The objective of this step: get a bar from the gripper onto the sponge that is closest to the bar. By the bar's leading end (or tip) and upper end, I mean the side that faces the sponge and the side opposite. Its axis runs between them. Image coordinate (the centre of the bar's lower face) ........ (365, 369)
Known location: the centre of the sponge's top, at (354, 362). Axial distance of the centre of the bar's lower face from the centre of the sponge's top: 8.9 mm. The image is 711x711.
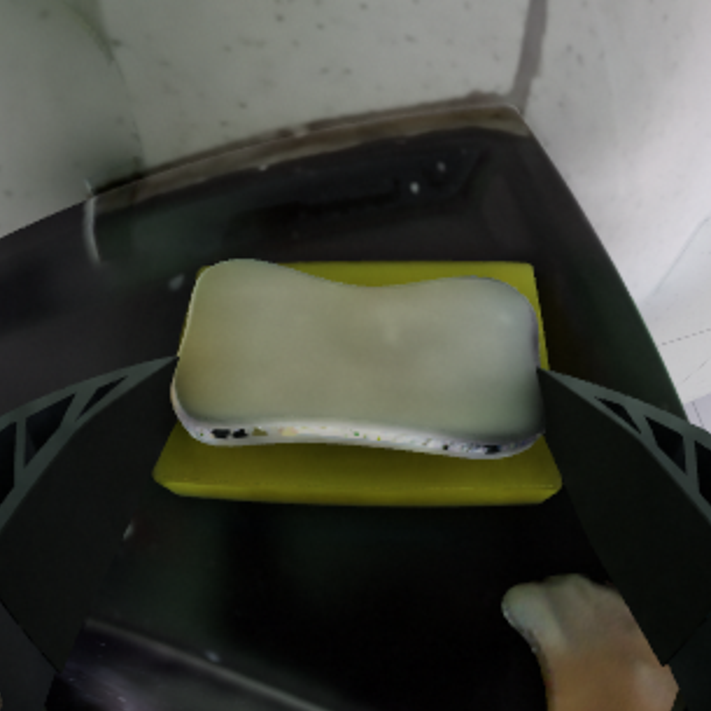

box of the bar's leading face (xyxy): [183, 291, 537, 457]
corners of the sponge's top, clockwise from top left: (195, 261), (533, 260), (565, 491), (148, 483)
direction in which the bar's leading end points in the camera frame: [-0.11, 0.50, 0.86]
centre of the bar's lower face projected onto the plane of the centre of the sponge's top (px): (366, 384)
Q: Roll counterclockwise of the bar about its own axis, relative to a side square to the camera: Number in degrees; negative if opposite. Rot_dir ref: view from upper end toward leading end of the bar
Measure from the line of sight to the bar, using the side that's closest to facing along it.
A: 4
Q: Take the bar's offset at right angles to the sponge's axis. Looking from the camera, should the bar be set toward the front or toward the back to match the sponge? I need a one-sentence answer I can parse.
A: It should be set toward the back.
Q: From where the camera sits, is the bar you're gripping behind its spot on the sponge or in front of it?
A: In front
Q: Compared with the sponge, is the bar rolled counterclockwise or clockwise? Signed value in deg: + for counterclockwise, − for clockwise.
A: 0
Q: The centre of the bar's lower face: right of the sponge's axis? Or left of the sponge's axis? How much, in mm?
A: right, 2.4 mm
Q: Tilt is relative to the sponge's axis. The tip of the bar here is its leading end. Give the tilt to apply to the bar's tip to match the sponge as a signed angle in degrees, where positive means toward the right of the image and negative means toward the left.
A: +6°
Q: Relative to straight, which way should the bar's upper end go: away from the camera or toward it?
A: Its upper end should go toward the camera.
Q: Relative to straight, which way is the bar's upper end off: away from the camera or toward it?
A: Its upper end is off away from the camera.
